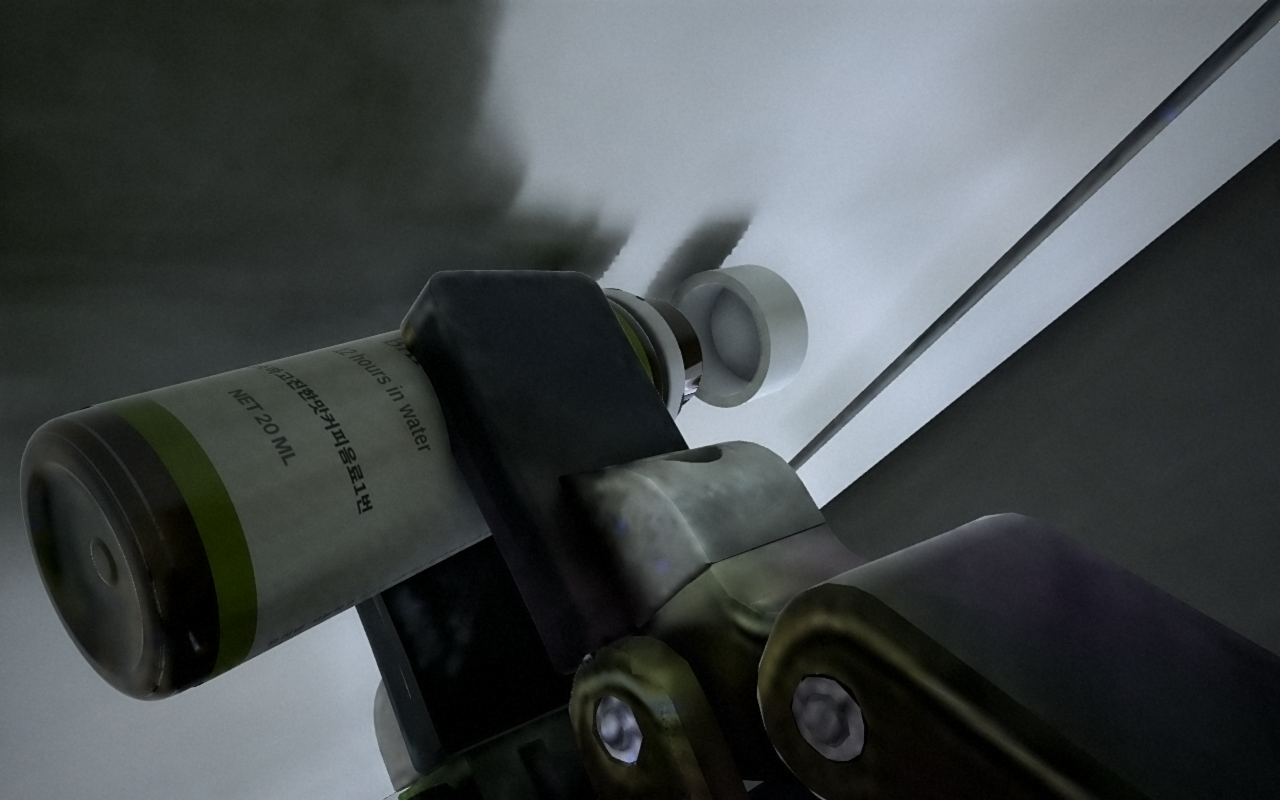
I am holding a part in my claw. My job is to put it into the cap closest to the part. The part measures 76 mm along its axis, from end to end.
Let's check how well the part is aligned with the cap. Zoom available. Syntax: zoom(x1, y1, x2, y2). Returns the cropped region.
zoom(250, 90, 900, 740)
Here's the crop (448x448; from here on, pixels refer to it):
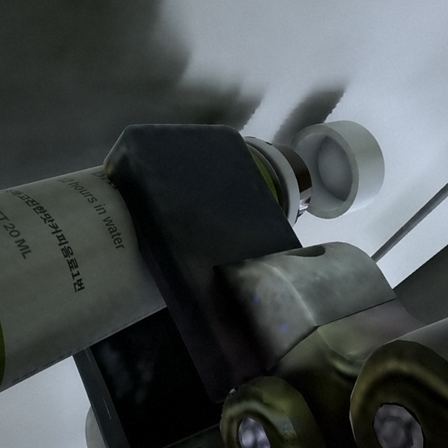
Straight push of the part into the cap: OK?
No. Tilt the part's back end 3 deg toward the top of the picture and 8 deg to the far side, pivoting on its leading end. Shift the part 3 mm to the far side. Then push it straight in.
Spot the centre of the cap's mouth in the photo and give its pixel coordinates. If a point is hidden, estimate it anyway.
(320, 172)
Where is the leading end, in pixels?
(279, 182)
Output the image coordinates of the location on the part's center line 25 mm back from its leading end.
(196, 213)
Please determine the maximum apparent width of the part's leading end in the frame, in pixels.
80
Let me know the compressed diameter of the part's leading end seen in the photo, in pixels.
63
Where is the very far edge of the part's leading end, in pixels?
(250, 190)
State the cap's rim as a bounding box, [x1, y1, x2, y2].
[292, 133, 351, 210]
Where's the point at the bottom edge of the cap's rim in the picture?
(330, 210)
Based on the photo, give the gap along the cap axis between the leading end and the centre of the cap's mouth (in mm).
16
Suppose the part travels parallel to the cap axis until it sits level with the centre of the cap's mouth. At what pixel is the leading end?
(330, 168)
